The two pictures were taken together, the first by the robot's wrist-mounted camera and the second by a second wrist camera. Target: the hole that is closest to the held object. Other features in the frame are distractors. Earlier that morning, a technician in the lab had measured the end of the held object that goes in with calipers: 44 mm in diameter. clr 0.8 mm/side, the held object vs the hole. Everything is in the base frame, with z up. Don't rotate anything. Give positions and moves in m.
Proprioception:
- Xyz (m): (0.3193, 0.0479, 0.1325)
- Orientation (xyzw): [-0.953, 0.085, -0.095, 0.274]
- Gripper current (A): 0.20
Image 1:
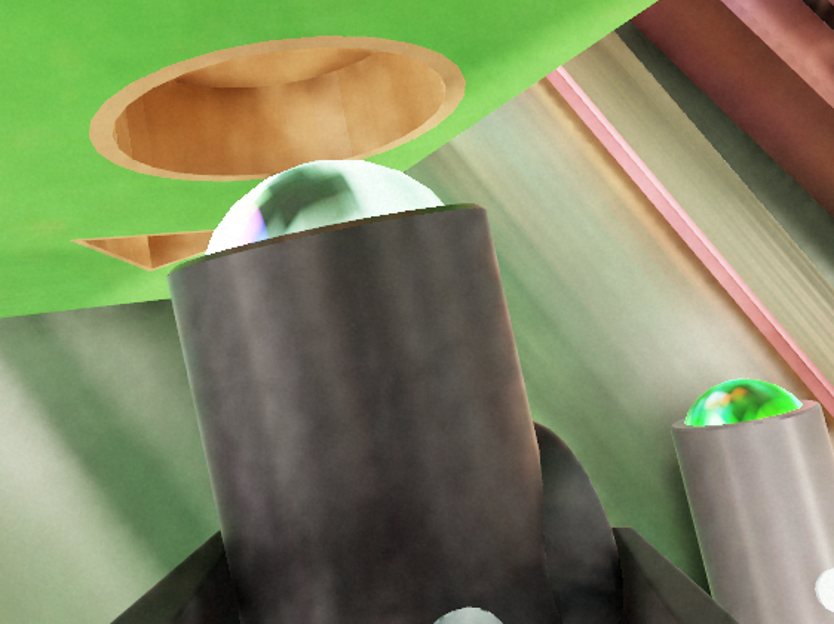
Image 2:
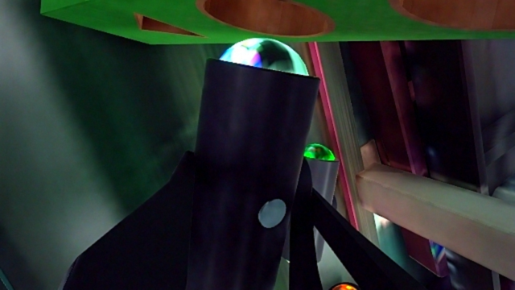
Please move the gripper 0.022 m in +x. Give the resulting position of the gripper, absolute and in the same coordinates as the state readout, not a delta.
(0.3413, 0.0479, 0.1325)
